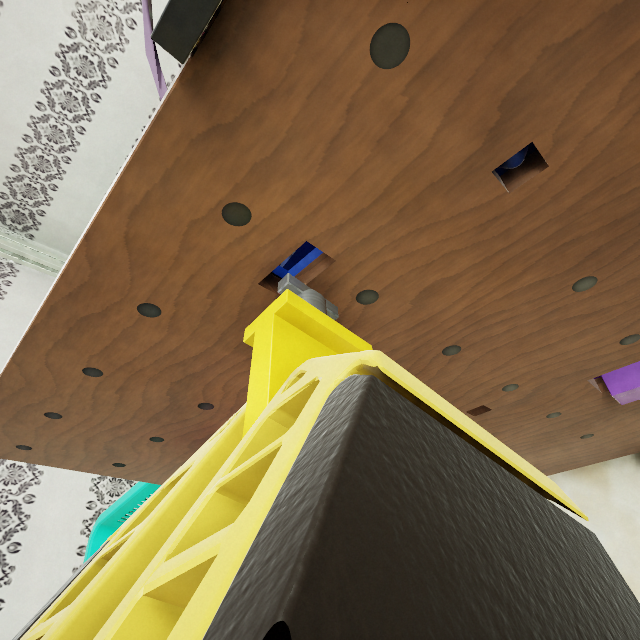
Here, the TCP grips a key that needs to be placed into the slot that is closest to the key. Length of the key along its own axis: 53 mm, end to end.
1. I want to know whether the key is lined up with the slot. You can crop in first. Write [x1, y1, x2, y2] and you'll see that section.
[190, 190, 410, 410]
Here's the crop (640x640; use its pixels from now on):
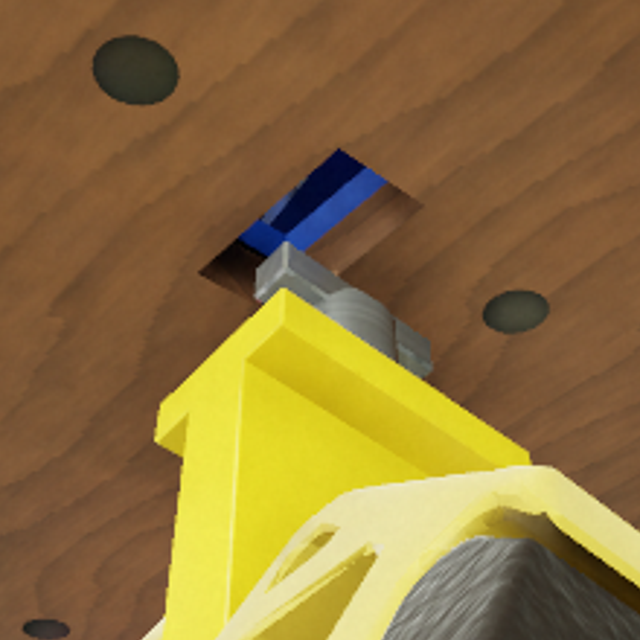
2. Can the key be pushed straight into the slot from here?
Not yet. Swing the key's tail end 11 deg away from the viewer, pivoting on its leading end. Move the key 2.9 mm to the left and 4.0 mm toward the viewer. Then guide it straight in.
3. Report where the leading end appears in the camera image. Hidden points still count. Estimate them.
[345, 305]
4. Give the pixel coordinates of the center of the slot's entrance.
[307, 239]
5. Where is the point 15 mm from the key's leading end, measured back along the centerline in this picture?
[349, 430]
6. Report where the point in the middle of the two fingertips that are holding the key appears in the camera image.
[371, 595]
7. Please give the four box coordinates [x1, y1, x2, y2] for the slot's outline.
[198, 149, 422, 317]
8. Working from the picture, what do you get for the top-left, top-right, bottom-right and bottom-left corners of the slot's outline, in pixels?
[198, 273], [339, 149], [422, 204], [280, 317]
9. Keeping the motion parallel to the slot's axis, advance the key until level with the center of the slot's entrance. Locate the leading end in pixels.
[344, 272]
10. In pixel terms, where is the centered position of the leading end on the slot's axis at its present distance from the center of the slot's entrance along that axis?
[308, 273]
